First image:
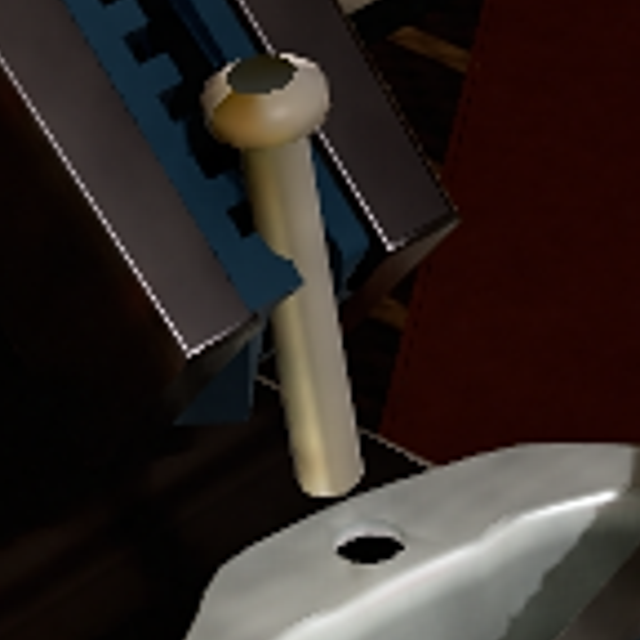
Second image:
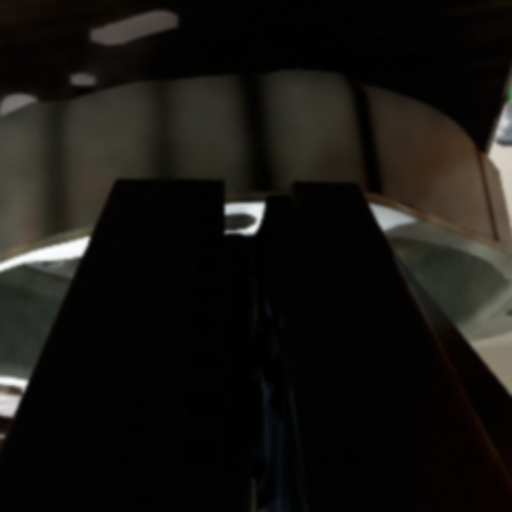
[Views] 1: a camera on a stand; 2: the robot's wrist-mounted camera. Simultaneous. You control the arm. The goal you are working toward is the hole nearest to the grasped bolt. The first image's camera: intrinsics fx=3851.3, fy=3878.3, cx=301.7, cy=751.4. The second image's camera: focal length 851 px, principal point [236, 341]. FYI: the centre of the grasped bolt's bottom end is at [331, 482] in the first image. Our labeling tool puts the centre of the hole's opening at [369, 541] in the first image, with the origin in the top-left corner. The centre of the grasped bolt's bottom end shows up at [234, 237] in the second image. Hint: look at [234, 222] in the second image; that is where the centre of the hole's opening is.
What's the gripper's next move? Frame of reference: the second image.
Swing the grasped bolt's rear end 5 degrees right, pivoting on its leading end. Move the grasped bolt 3 mm away from the camera. Then guide it straight in.
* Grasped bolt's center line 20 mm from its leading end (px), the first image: [285, 220]
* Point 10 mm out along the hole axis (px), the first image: [360, 409]
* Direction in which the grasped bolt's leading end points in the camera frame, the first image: [0.14, 0.73, 0.67]
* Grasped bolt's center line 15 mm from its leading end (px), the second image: [232, 389]
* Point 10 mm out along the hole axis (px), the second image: [243, 316]
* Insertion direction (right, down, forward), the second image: [-0.09, -0.97, 0.23]
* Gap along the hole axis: 3 mm
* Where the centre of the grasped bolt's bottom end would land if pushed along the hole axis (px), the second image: [231, 209]
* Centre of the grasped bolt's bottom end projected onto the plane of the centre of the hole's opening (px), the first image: [334, 520]
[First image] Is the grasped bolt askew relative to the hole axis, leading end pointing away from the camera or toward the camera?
Away
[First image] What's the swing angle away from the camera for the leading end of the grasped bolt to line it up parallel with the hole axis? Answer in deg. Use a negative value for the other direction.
-3
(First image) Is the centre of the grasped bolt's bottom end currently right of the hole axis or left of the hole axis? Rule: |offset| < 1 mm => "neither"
Left
